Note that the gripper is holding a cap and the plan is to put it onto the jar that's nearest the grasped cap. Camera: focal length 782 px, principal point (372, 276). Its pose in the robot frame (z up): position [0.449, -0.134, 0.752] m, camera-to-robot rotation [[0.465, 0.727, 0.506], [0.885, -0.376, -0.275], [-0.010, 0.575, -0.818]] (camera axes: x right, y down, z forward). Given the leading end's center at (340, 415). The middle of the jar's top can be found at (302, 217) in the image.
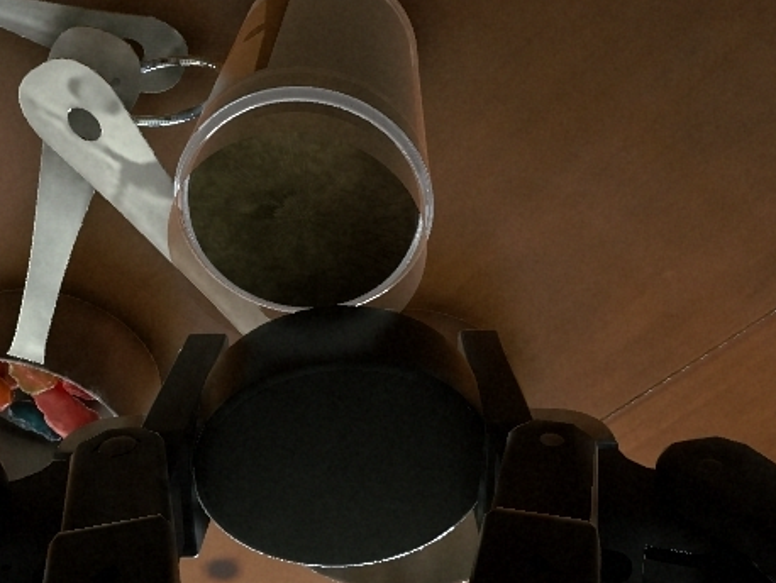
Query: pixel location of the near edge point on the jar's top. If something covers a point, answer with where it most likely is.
(311, 111)

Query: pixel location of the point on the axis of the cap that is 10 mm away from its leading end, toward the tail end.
(343, 463)

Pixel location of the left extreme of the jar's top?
(188, 205)

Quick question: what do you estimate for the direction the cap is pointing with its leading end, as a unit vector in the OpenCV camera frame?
[-0.07, -0.57, 0.82]

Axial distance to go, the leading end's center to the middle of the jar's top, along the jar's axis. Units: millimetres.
20.8 mm

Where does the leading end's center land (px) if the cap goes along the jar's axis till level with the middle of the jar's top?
(345, 333)

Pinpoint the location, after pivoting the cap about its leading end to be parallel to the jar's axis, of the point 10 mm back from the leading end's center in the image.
(338, 463)

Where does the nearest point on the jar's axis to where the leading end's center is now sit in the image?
(290, 292)

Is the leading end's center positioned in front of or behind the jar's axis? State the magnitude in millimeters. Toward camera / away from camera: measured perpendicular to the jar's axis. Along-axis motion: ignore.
Behind, 23.4 mm

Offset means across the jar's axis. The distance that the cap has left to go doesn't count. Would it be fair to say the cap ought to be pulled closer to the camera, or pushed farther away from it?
pulled

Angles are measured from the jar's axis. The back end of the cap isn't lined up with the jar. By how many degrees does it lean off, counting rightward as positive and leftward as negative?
+4°

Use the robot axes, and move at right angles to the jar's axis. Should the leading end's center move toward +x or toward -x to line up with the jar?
-x

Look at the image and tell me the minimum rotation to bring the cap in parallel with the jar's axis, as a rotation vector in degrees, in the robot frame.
[4, -2, 0]

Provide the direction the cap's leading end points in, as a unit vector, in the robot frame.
[-0.03, -0.07, -1.00]

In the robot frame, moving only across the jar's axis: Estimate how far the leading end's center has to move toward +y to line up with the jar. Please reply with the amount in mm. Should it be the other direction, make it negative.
5.5
